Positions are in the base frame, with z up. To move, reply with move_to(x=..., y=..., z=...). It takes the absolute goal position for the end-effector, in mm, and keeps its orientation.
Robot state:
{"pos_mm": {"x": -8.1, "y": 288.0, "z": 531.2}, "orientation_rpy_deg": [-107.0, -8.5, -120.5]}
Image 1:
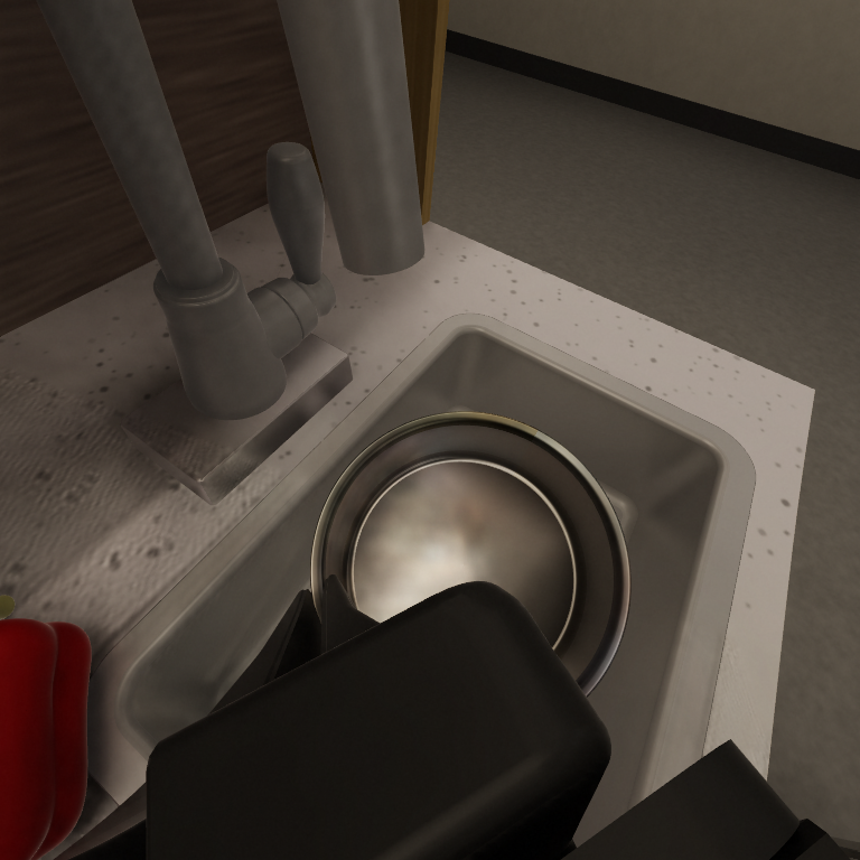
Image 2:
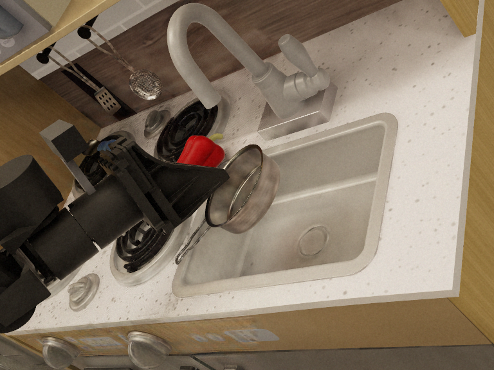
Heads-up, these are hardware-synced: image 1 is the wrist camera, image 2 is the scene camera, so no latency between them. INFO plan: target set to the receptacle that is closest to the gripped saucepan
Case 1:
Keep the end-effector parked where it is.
move_to(x=-8.1, y=288.0, z=531.2)
